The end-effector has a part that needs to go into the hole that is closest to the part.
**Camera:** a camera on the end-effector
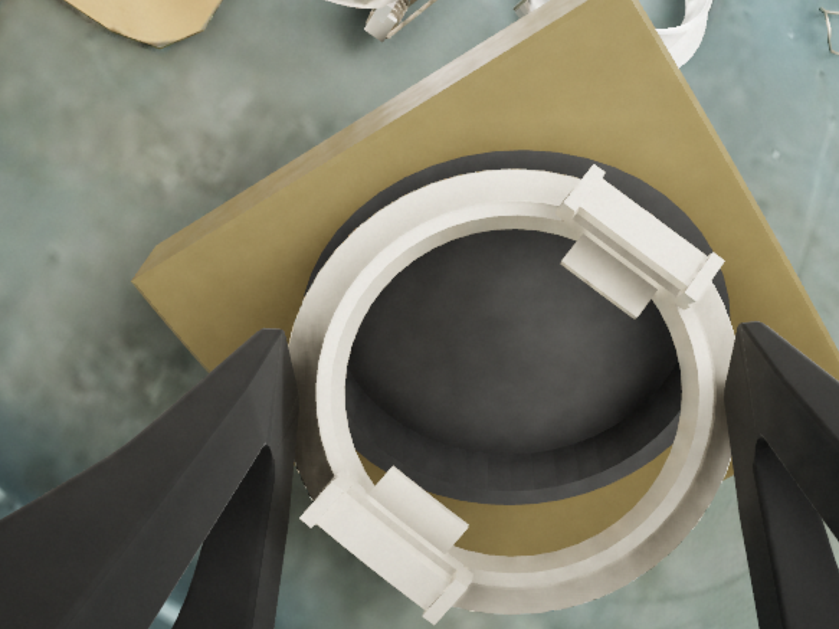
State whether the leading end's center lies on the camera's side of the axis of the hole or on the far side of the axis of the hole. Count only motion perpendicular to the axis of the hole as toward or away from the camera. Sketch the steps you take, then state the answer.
Leading end at (513, 392), hole at (517, 351)
Gap along the axis ≈ 22.6 mm
Pushed straight in, it lands at (507, 307)
Its miss has a component of 44.8 px towards the camera
Scale that way ≈ 5.22 px/mm
Offset = 44.8 / 5.22 = 8.6 mm
Final answer: Camera's side
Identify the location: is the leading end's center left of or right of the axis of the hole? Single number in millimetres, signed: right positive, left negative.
-1.0
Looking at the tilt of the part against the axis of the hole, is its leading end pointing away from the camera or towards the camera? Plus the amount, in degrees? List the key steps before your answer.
If it were straight, the part would be seen about 37° from end-on
It's seen about 1° from end-on
Its tail end leans 37 - 1 = 36° towards the camera, so its leading end points away from the camera
Final answer: Away, 36°
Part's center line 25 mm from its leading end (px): (516, 396)
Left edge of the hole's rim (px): (324, 360)
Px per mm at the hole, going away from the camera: 5.0
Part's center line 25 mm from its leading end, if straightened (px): (522, 522)
